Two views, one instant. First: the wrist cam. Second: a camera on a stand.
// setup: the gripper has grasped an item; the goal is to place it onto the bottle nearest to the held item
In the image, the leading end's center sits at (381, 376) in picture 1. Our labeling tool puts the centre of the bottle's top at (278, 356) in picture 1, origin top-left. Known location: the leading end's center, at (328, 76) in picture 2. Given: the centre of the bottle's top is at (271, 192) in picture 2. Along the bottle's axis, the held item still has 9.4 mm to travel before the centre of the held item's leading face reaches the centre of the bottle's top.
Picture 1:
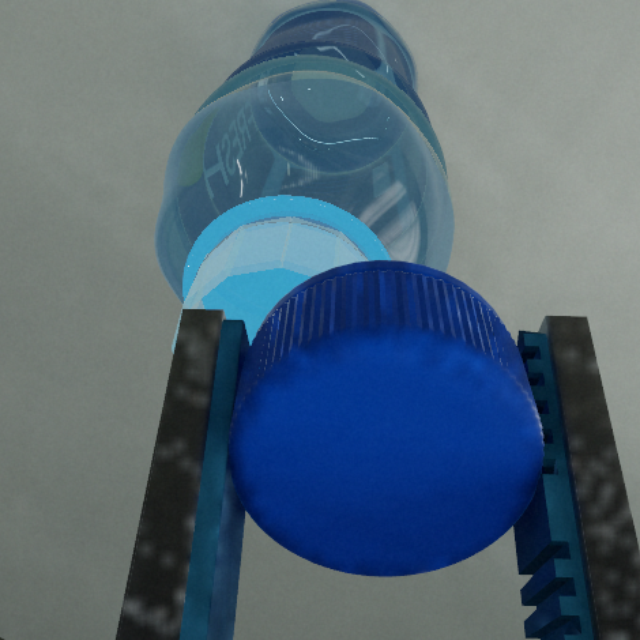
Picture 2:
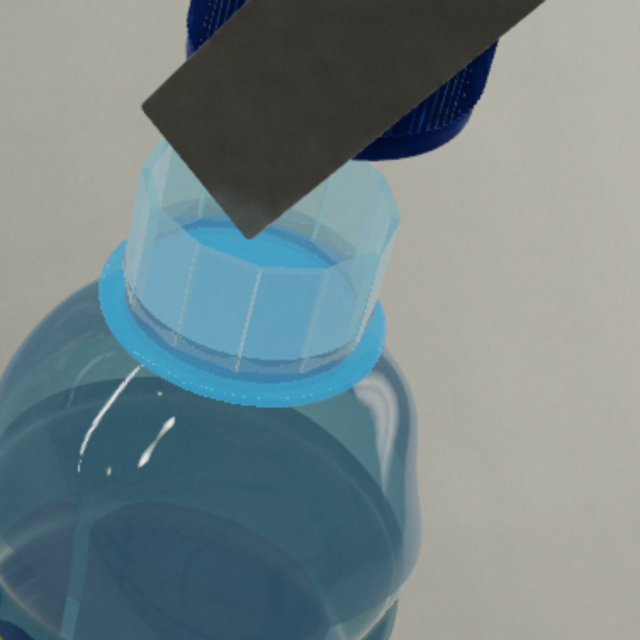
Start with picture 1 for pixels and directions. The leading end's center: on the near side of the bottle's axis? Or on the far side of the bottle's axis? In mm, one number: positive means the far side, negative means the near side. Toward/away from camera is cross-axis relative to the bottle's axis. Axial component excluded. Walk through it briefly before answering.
Picture 1: leading end at (381, 376), bottle at (278, 356)
Picture 2: leading end at (328, 76), bottle at (271, 192)
Let g be the gap along the axis, d the offset away from picture 1's camera, and s the offset to the right in picture 1
s ≈ 16.6 mm
In picture 1 it looks 0.1 mm out along the axis: 0.57 g + 0.82 d - 0.1 s = 0.1
In picture 2 it looks 17.3 mm out along the axis: 0.82 g - 0.27 d + 0.51 s = 17.3
Solving: g = 9.3 mm, d = -4.3 mm
=> -4.3
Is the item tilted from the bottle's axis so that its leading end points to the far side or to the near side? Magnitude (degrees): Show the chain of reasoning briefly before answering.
If it were straight, the item would be seen about 36° from end-on
It's seen about 36° from end-on
Its back end leans 36 - 36 = 0°
=> 0°
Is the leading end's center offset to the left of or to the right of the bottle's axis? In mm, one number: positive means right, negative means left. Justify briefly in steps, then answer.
Leading end at (381, 376), bottle at (278, 356)
Gap along the axis ≈ 9.4 mm
Pushed straight on, it lands at (380, 342)
Its miss has a component of 100.0 px right
Scale that way ≈ 6.03 px/mm
Offset = 100.0 / 6.03 = 16.6 mm
=> +16.6
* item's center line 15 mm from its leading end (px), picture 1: (384, 442)
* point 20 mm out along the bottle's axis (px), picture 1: (263, 435)
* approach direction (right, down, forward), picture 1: [0.03, -0.43, 0.90]
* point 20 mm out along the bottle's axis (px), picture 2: (301, 68)
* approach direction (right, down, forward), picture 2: [-0.14, 0.71, 0.69]
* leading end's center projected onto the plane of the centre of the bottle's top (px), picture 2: (314, 132)
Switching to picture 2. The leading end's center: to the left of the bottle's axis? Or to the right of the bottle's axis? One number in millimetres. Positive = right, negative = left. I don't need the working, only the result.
+3.7
